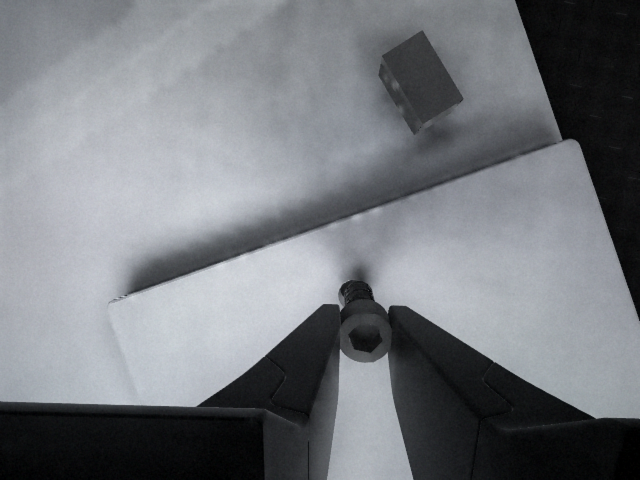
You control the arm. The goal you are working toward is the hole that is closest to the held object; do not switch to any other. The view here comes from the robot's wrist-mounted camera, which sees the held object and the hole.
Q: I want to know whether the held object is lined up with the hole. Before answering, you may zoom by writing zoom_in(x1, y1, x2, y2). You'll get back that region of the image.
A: zoom_in(300, 250, 400, 350)
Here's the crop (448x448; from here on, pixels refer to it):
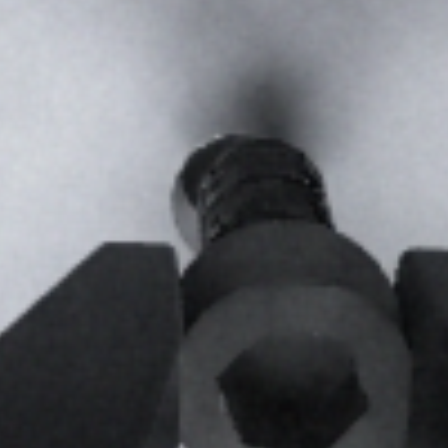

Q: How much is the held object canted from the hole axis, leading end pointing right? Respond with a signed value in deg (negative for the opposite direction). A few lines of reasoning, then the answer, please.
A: Leading end at (260,196)
20 mm back along its center line: (282,326)
If it were straight, that would be at (265,258)
The difference has a component of 17.0 px right
At about 18.46 px/mm, that's 17.0 / 18.46 = 0.9 mm
Its tail end leans asin(0.9 / 20) = 3° that way, so its leading end points left
Answer: -3

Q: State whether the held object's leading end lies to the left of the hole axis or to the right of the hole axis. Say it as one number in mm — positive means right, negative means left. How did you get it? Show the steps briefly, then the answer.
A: Leading end at (260,196), hole at (240,201)
Gap along the axis ≈ 4.6 mm
Pushed straight in, it lands at (259,184)
Its miss has a component of 18.9 px right
Scale that way ≈ 15.04 px/mm
Offset = 18.9 / 15.04 = 1.3 mm
Answer: 1.3

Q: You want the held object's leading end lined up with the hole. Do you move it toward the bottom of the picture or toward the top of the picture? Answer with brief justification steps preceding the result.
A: Leading end at (260,196), hole at (240,201)
Gap along the axis ≈ 4.6 mm
Pushed straight in, it lands at (259,184)
Its miss has a component of 17.0 px toward the top of the picture
Scale that way ≈ 14.89 px/mm
Offset = 17.0 / 14.89 = 1.1 mm
Answer: Down

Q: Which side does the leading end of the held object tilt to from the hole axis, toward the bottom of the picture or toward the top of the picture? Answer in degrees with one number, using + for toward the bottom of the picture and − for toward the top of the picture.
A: -11

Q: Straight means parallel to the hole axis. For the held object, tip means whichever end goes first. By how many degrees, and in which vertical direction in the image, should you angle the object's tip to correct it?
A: 11° down
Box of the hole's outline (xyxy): [173, 134, 308, 268]
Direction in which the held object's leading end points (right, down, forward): [0.03, -0.23, 0.97]
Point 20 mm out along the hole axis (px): (241,261)
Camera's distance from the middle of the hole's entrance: 13.3 cm
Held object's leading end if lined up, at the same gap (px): (240,213)
